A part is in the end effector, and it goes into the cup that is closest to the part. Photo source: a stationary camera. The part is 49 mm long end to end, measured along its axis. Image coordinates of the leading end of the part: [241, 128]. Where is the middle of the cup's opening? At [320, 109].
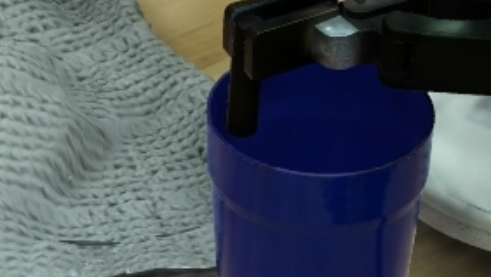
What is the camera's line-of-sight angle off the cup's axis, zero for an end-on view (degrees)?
55.7

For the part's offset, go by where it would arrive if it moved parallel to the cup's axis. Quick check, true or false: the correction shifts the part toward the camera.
False

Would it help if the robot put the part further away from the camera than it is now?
Yes

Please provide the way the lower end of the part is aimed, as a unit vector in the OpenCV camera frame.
[-0.02, 0.79, 0.61]

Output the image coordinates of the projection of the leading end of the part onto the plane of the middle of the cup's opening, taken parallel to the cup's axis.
[241, 129]

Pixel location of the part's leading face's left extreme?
[225, 127]

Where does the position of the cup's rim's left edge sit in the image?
[209, 104]

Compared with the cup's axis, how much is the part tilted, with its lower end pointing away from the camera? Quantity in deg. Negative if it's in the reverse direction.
+0.2

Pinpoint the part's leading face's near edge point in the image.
[241, 137]

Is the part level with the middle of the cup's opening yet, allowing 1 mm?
Yes

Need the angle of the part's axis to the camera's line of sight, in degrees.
55.1

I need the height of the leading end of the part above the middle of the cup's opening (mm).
1

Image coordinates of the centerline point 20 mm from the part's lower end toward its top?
[244, 84]
